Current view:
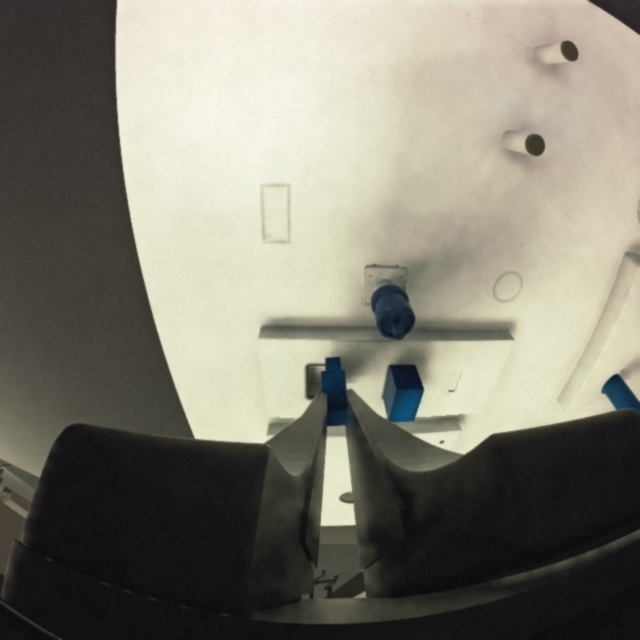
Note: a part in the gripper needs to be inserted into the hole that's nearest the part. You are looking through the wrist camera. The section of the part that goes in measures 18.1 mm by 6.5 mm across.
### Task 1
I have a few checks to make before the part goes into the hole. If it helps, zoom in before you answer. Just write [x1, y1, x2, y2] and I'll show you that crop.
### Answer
[300, 320, 420, 440]
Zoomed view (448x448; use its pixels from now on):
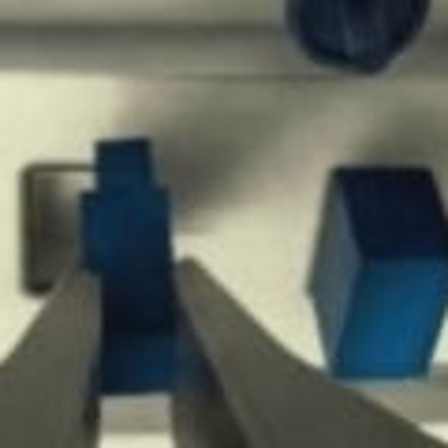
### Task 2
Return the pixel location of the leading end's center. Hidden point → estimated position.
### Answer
(129, 196)
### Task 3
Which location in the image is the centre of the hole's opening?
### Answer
(68, 235)
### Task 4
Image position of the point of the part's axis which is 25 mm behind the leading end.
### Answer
(136, 359)
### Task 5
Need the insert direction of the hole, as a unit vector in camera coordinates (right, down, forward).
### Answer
[-0.01, -0.55, 0.83]
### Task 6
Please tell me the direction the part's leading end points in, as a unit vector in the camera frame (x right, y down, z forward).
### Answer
[0.01, -0.54, 0.84]
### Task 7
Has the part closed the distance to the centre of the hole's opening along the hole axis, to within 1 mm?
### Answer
Yes
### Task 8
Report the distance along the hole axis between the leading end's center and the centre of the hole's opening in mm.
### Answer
0.3 mm
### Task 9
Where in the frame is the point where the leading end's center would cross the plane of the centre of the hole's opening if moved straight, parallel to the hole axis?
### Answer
(129, 194)
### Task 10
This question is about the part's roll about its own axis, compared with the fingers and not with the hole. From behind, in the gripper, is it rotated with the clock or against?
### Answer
against
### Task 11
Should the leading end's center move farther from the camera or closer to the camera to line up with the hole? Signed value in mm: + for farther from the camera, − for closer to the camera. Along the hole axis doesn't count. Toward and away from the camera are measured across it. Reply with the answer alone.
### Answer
+6.3
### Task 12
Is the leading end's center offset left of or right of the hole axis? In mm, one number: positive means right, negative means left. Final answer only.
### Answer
+7.3
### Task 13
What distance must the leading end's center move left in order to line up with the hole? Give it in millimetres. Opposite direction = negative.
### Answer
+7.3
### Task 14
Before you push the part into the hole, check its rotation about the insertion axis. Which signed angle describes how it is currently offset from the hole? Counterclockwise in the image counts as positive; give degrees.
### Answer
+7.9°
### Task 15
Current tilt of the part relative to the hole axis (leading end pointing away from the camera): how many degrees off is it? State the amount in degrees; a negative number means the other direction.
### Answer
+0.6
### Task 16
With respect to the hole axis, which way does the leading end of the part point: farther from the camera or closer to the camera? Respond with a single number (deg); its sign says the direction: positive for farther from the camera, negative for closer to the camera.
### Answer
+0.6
